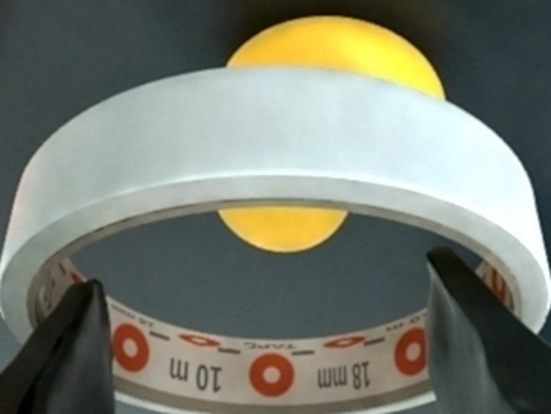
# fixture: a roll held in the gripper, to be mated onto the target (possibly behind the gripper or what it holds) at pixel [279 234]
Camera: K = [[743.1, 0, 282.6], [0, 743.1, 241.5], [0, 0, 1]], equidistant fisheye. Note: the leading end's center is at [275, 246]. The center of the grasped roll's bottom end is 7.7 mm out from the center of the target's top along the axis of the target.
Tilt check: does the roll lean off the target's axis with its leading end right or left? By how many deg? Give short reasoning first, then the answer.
Leading end at [275, 246]
10 mm back along its center line: [274, 297]
If it were straight, that would be at [270, 294]
The difference has a component of 4.1 px right
At about 6.01 px/mm, that's 4.1 / 6.01 = 0.7 mm
Its tail end leans asin(0.7 / 10) = 4° that way, so its leading end points left
So: left, 4 deg
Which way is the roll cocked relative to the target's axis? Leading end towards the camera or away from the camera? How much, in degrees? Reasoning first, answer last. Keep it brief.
If it were straight, the roll would be seen about 53° from end-on
It's seen about 58° from end-on
Its tail end leans 58 - 53 = 5° away from the camera, so its leading end points towards the camera
So: towards, 5 deg
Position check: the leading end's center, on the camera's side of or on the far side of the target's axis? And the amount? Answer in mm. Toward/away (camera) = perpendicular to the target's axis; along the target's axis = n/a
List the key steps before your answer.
Leading end at [275, 246], target at [279, 234]
Gap along the axis ≈ 7.7 mm
Pushed straight on, it lands at [278, 212]
Its miss has a component of 21.3 px towards the camera
Scale that way ≈ 3.43 px/mm
Offset = 21.3 / 3.43 = 6.2 mm
So: camera's side, 6.2 mm
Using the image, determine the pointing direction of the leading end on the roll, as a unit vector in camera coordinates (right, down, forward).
[0.00, -0.85, 0.53]
